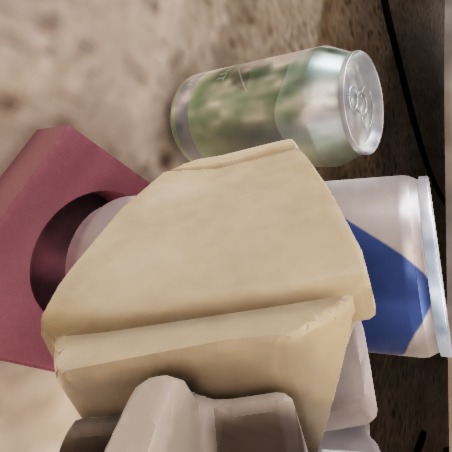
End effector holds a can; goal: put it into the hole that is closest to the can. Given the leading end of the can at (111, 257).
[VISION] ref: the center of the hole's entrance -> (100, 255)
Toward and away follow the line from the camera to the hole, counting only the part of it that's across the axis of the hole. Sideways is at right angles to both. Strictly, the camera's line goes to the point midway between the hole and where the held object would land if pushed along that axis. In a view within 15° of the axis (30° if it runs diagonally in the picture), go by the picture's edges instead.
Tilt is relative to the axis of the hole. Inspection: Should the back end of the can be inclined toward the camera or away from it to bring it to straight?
The back end should be inclined 10° toward the camera.
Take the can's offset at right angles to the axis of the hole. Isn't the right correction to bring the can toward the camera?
Yes
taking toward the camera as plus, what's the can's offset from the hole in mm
-2.4 mm
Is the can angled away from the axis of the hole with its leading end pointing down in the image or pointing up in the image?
Down
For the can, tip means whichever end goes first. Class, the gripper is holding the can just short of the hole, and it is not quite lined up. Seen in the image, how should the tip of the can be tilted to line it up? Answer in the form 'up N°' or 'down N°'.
up 9°
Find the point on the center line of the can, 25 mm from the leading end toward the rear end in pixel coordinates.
(156, 258)
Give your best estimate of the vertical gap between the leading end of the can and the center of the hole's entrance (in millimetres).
5.4
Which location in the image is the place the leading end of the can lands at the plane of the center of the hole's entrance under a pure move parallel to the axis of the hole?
(105, 256)
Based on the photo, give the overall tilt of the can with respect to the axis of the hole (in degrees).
14
